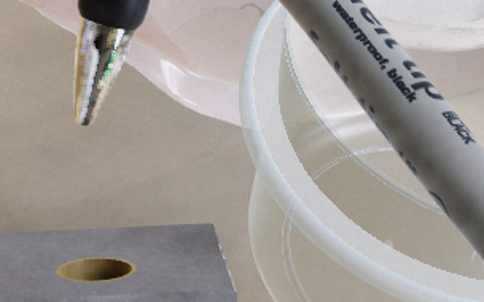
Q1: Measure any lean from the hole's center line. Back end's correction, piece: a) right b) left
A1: b
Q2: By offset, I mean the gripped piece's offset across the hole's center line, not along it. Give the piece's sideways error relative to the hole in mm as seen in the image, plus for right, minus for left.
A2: -1 mm
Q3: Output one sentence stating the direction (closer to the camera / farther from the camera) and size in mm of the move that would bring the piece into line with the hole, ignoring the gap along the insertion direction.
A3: Move it 3 mm closer to the camera.
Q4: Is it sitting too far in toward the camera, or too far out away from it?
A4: Too far out away from it
